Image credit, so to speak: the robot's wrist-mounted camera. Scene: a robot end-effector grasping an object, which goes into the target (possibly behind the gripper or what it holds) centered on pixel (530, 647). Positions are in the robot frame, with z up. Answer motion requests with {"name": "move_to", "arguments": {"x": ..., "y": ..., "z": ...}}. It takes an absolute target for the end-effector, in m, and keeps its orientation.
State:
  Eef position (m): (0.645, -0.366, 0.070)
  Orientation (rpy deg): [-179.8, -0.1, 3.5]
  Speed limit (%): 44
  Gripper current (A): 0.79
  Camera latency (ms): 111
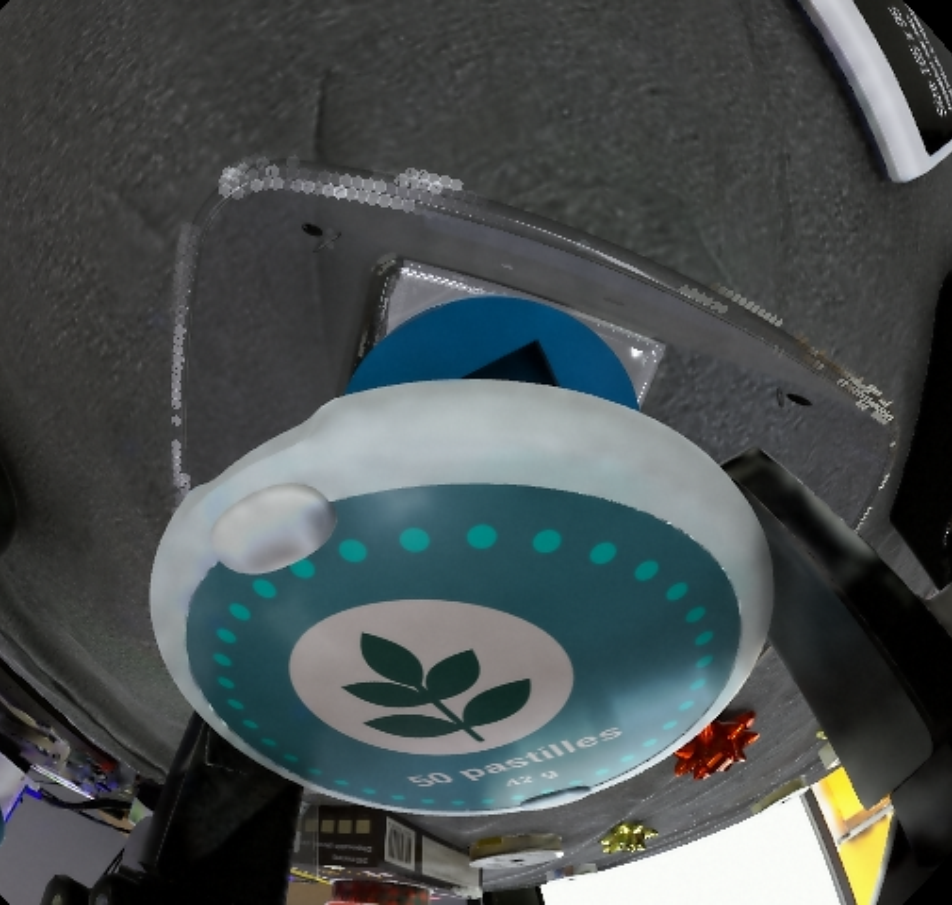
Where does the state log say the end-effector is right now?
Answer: (0.645, -0.366, 0.070)
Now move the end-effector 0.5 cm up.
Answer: {"name": "move_to", "arguments": {"x": 0.645, "y": -0.366, "z": 0.075}}
